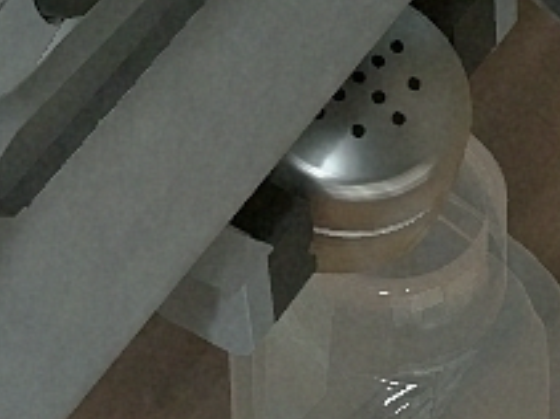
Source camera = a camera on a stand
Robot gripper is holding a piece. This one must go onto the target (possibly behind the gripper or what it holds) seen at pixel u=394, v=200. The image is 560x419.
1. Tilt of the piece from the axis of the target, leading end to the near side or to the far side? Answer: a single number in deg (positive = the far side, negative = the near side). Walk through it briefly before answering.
Leading end at (325, 157)
20 mm back along its center line: (354, 86)
If it were straight, that would be at (319, 64)
The difference has a component of 20.4 px to the near side
At about 6.57 px/mm, that's 20.4 / 6.57 = 3.1 mm
Its back end leans asin(3.1 / 20) = 9° that way, so its leading end points to the far side
So: +9
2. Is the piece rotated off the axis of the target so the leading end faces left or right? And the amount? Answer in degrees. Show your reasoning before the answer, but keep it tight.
Leading end at (325, 157)
20 mm back along its center line: (354, 86)
If it were straight, that would be at (319, 64)
The difference has a component of 34.2 px right
At about 8.15 px/mm, that's 34.2 / 8.15 = 4.2 mm
Its back end leans asin(4.2 / 20) = 12° that way, so its leading end points left
So: left, 12°
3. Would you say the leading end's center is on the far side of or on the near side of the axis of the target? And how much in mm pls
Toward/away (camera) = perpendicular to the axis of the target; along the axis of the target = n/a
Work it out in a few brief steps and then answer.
Leading end at (325, 157), target at (394, 200)
Gap along the axis ≈ 18.1 mm
Pushed straight on, it lands at (330, 235)
Its miss has a component of 31.6 px to the near side
Scale that way ≈ 6.23 px/mm
Offset = 31.6 / 6.23 = 5.1 mm
So: near side, 5.1 mm
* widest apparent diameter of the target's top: 225 px
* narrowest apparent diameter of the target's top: 184 px
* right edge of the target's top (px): (507, 194)
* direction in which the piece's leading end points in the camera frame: [-0.20, 0.40, 0.89]
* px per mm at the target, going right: 7.5
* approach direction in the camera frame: [0.01, 0.54, 0.84]
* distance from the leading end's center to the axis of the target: 10.0 mm
